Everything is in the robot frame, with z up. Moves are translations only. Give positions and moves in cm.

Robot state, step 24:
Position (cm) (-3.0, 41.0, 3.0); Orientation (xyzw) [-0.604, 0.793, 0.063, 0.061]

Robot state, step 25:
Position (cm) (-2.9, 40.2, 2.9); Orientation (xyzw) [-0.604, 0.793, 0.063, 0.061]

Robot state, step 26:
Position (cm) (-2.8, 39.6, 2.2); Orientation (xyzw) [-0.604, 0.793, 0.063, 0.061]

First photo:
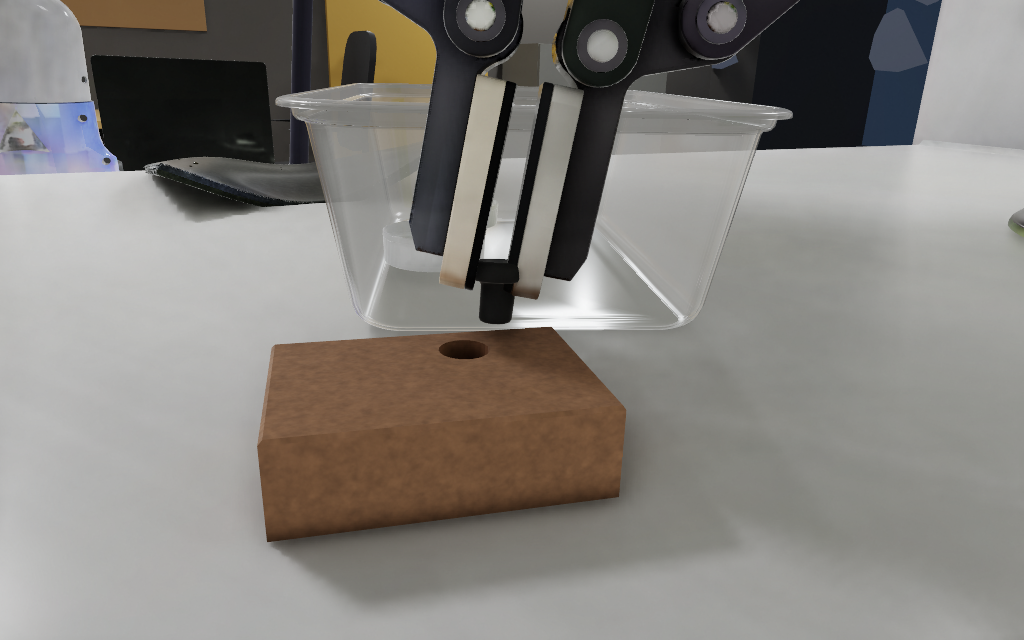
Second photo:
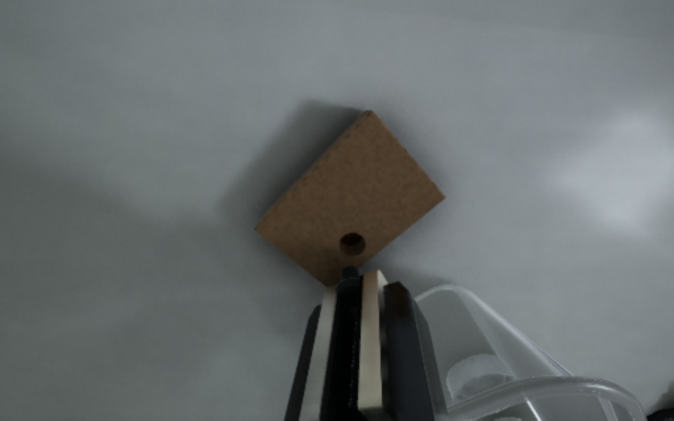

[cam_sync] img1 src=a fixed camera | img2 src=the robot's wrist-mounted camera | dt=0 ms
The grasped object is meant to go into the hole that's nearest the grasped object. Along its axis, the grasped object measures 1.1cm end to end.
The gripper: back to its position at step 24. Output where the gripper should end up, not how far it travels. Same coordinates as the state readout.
(-3.0, 41.0, 3.0)
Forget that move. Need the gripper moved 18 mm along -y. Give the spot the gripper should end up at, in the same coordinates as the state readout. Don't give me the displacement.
(-2.8, 37.8, 2.2)
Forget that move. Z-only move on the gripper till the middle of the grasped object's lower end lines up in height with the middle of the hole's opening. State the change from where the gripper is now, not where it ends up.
(0.0, 0.0, -0.3)
